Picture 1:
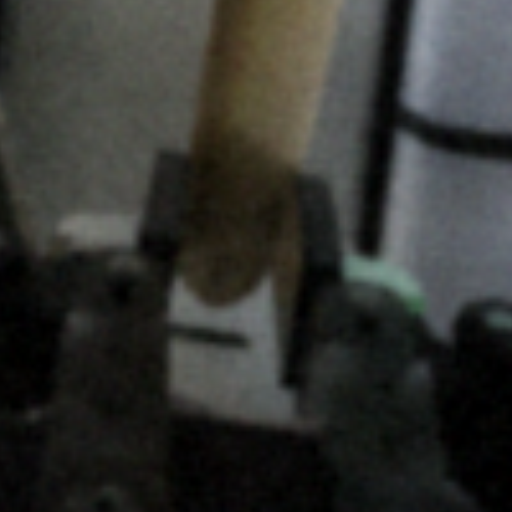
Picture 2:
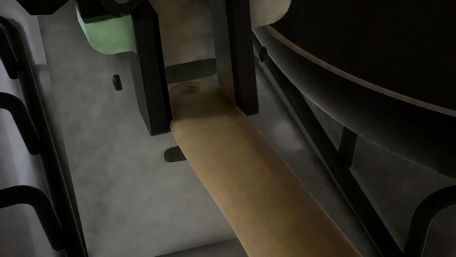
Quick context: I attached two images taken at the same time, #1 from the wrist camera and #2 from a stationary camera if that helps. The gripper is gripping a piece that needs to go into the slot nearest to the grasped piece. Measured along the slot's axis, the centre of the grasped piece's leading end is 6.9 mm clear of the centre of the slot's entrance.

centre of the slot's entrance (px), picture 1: (195, 334)
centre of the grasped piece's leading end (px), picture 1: (215, 297)
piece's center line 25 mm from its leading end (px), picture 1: (236, 190)
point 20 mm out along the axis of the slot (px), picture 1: (214, 231)
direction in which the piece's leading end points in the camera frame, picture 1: [-0.17, 0.90, 0.41]
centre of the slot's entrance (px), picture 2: (187, 71)
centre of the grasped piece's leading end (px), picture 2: (185, 90)
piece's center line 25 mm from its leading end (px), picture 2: (202, 113)
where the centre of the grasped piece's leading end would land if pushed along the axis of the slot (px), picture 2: (180, 77)
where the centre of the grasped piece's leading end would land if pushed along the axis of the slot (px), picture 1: (208, 332)

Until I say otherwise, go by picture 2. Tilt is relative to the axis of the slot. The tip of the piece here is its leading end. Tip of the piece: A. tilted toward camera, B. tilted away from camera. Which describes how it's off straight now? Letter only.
B

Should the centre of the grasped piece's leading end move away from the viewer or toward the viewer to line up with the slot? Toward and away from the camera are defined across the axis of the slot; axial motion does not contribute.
toward

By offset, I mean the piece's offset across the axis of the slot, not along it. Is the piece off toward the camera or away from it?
away

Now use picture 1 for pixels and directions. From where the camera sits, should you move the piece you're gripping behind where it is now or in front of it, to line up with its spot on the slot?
In front

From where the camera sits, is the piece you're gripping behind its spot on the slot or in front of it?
Behind

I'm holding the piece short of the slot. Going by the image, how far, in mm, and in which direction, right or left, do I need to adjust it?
2.4 mm, left

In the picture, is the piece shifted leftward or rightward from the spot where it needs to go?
It's shifted rightward.
